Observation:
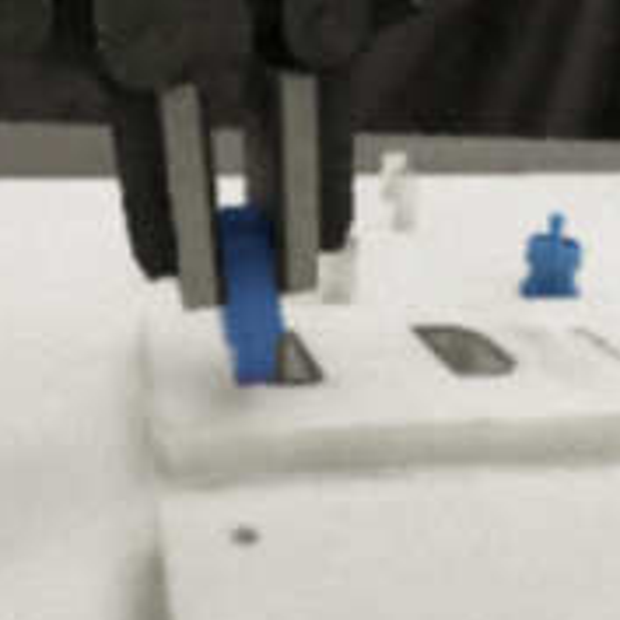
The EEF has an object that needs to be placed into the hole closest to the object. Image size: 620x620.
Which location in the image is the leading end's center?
(244, 350)

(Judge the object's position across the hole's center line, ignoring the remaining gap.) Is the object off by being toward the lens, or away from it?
Toward the lens, 10.4 mm.

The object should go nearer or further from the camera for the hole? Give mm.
Further, 10.4 mm.

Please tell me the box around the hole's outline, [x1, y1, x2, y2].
[250, 333, 313, 379]

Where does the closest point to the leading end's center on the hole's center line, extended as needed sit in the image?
(281, 329)

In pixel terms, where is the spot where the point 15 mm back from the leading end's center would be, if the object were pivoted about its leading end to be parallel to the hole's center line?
(247, 269)

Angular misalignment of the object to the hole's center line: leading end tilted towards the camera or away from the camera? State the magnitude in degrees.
14.6° away

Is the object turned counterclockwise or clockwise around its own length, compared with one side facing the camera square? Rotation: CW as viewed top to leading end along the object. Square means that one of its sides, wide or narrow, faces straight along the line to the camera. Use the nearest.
Counterclockwise

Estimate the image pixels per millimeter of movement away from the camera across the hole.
2.3

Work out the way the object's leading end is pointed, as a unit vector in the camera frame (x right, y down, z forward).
[0.08, 0.91, 0.41]

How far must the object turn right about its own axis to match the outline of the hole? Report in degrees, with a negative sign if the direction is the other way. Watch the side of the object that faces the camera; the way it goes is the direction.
-1.5

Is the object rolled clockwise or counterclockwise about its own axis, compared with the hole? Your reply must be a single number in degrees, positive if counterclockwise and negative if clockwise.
1.5

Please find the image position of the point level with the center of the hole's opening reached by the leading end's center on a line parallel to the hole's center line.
(243, 378)

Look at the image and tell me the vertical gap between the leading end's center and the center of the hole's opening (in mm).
5.2

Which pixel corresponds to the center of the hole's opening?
(280, 355)

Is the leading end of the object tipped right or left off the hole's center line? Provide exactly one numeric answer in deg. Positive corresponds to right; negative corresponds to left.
3.8

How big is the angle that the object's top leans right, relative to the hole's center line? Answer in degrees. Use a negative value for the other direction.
-3.8

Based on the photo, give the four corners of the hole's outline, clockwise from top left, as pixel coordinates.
(250, 334), (287, 333), (313, 378), (272, 379)

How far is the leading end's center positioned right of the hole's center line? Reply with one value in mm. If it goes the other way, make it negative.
-6.5

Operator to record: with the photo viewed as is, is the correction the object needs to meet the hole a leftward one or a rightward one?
Rightward
